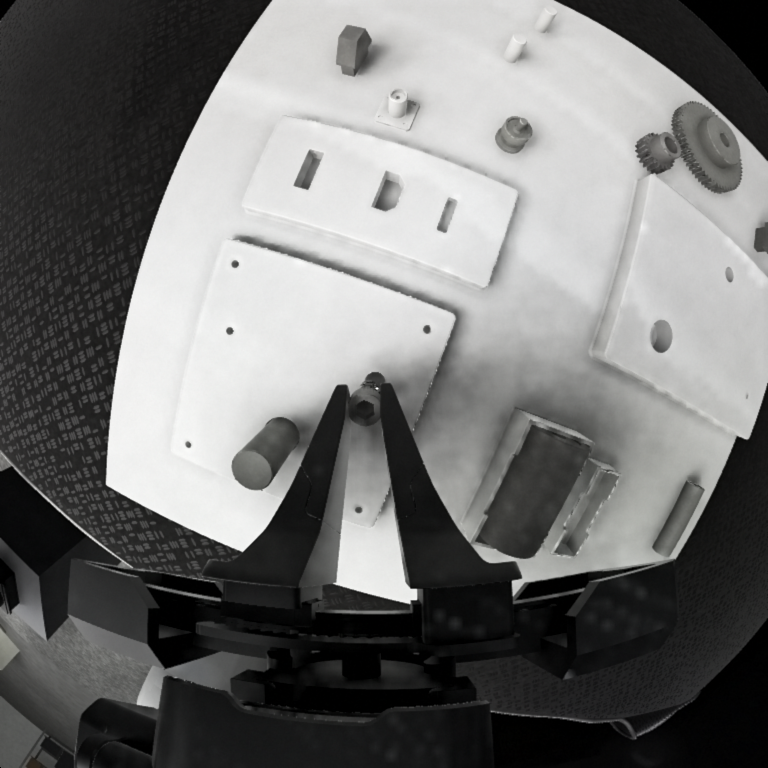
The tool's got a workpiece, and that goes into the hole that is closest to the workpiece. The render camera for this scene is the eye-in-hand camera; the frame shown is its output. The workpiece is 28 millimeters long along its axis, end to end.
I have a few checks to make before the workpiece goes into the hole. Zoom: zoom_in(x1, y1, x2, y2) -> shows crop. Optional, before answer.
zoom_in(310, 340, 410, 440)
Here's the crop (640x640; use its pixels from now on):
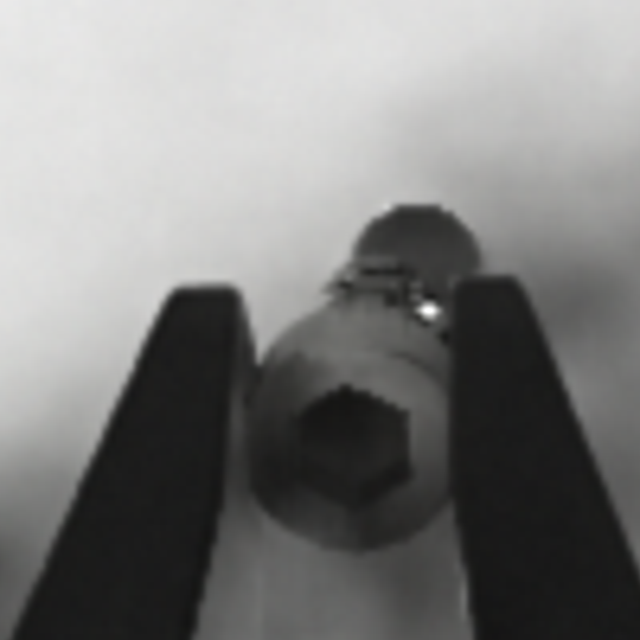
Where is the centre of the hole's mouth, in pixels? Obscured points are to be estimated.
(416, 270)
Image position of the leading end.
(377, 312)
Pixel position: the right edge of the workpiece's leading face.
(439, 312)
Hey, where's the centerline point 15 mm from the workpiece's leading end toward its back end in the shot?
(364, 378)
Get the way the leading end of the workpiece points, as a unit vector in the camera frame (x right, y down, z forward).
[0.02, -0.26, 0.97]
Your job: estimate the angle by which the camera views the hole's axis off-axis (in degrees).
10
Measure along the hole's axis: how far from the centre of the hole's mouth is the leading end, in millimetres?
Unclear from nearly end-on: probably 0 to 9 mm. A side view would help.
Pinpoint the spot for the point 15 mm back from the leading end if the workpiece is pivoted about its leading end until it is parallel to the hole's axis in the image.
(368, 358)
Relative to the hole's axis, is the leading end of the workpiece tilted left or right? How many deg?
1° right
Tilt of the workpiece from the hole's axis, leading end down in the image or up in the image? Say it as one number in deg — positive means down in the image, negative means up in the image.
-5
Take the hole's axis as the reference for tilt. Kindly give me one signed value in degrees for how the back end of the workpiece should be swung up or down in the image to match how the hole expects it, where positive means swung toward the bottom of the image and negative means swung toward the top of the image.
-5°
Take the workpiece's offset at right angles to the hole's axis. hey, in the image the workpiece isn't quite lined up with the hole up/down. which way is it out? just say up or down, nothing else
down
